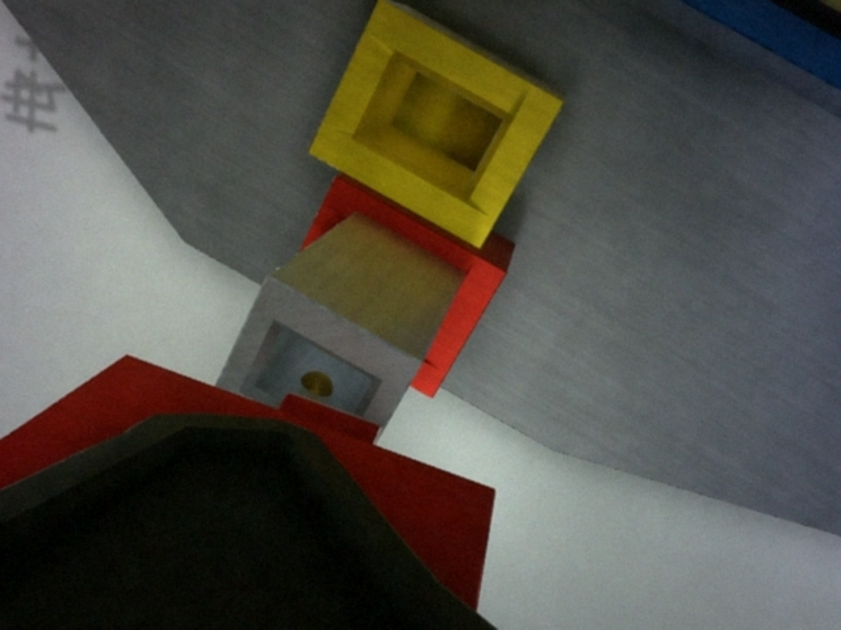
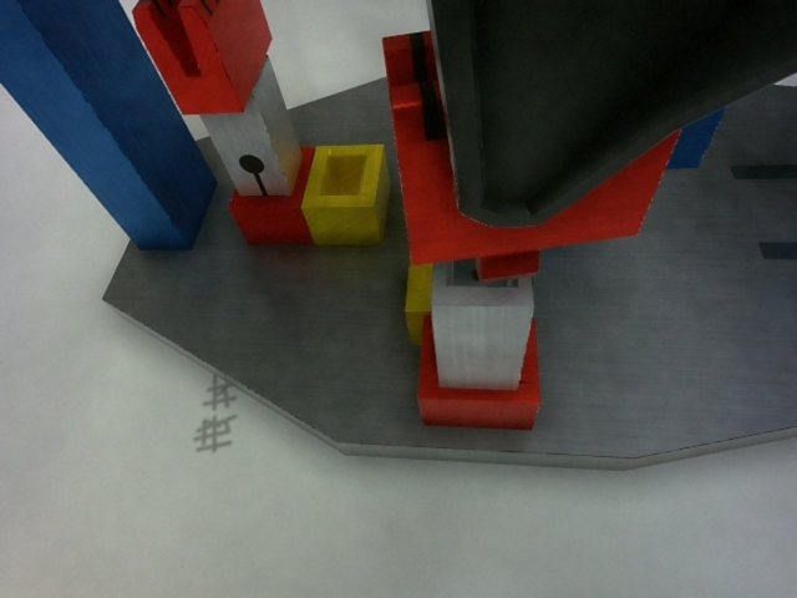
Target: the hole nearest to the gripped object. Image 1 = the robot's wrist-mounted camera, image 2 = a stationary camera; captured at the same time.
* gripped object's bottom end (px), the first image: (334, 422)
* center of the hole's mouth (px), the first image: (309, 386)
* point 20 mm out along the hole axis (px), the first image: (250, 460)
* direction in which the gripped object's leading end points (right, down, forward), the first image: [0.17, -0.30, 0.94]
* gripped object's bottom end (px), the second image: (505, 272)
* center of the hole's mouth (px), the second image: (481, 265)
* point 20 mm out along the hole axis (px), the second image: (484, 203)
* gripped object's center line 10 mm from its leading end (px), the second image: (508, 243)
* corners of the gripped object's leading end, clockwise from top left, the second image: (475, 267), (529, 259), (535, 279), (479, 286)
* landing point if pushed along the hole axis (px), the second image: (504, 274)
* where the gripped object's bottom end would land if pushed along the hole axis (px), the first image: (335, 420)

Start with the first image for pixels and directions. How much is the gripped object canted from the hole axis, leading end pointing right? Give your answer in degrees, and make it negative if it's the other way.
-1

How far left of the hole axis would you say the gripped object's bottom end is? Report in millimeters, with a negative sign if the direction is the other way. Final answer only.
-3

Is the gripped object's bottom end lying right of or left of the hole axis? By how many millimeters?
right, 3 mm

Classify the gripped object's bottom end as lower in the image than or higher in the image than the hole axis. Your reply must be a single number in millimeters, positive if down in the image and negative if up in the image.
4

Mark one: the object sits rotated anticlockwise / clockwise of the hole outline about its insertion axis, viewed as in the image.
anticlockwise
